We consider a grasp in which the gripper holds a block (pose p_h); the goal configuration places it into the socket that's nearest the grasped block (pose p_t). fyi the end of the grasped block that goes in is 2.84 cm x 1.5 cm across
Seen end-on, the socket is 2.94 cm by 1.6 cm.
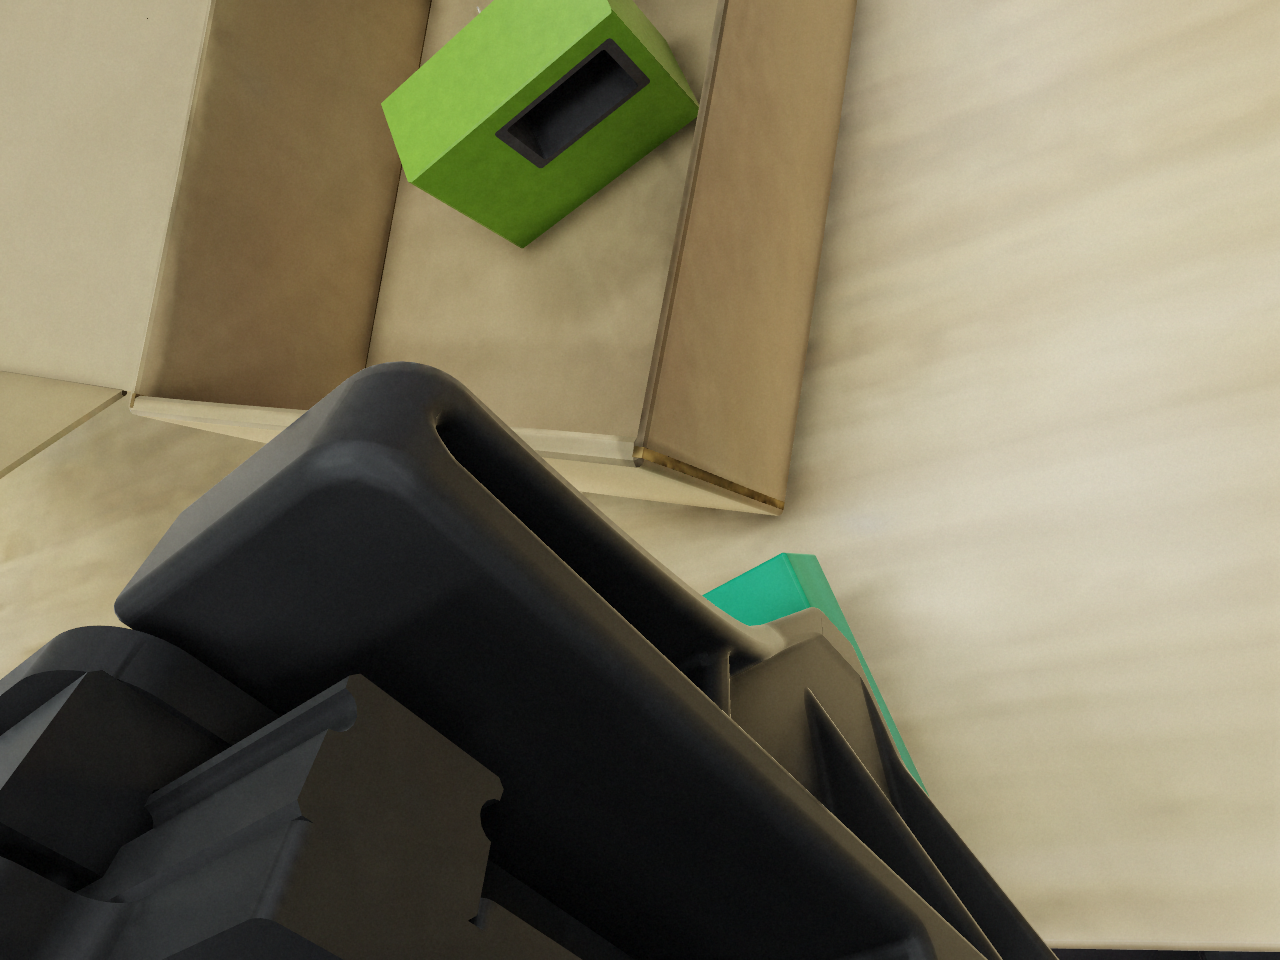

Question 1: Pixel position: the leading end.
(736, 585)
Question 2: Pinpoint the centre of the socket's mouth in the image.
(573, 107)
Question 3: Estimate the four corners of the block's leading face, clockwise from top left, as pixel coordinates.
(657, 617), (783, 550), (815, 552), (696, 614)
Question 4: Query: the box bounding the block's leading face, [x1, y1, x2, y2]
[657, 550, 815, 617]
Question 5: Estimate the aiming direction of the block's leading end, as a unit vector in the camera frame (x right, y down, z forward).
[-0.36, -0.87, 0.33]
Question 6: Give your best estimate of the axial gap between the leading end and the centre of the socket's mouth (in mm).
120.3 mm
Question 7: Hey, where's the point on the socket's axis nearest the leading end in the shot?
(778, 571)
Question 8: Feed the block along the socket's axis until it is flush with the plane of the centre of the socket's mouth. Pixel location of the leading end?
(536, 113)
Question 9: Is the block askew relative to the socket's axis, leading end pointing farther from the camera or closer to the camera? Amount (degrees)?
Closer, 1°
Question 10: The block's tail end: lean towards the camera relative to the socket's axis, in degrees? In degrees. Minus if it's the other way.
-1
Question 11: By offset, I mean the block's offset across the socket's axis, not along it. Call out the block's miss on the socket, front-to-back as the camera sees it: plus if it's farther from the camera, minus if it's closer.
-3.3 mm
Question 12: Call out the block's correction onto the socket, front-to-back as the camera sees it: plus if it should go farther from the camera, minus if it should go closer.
+3.3 mm
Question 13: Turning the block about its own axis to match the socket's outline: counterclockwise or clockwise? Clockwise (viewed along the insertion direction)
Clockwise
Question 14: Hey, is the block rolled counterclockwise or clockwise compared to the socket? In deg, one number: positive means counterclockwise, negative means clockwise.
4
